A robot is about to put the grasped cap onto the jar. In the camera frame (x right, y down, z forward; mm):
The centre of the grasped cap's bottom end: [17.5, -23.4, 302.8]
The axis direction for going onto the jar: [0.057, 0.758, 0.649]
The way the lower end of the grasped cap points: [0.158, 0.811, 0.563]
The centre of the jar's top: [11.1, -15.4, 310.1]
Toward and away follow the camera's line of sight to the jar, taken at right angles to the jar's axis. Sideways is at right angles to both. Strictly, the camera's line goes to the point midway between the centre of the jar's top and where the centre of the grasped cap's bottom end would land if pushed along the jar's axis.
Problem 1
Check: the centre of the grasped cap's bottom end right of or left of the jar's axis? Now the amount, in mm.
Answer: Right, 7.0 mm

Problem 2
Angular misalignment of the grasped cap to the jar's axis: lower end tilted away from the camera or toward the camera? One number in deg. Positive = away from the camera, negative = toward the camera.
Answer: -6

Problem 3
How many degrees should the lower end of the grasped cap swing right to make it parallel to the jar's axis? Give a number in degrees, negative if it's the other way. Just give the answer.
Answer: -6

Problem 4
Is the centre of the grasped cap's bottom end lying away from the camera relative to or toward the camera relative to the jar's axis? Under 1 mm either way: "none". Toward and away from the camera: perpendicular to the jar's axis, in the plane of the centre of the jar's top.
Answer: none
